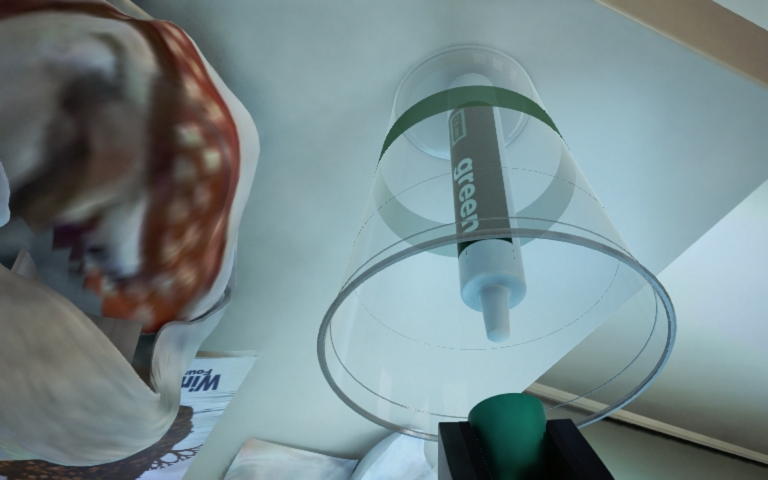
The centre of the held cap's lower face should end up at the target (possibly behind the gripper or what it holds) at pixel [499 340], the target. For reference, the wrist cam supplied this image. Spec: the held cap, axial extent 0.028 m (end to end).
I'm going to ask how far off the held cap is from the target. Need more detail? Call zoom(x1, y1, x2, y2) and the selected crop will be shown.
zoom(380, 230, 630, 480)
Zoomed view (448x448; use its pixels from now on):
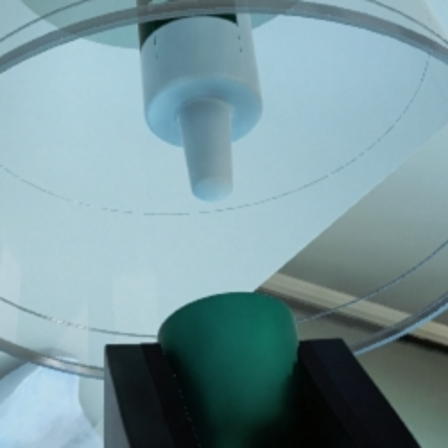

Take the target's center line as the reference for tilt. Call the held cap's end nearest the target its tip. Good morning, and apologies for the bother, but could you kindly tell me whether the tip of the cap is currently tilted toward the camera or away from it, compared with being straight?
Toward

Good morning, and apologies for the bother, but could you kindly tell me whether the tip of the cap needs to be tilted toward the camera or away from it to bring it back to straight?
Away

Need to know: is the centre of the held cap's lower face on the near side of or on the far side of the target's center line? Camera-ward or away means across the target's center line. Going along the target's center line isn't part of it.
near side

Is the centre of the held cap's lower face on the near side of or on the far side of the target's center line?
near side

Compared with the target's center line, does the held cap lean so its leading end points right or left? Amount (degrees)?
0.5° right
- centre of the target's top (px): x=213, y=197
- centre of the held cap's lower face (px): x=224, y=325
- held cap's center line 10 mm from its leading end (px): x=232, y=399
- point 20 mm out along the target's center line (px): x=229, y=319
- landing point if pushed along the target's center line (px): x=204, y=163
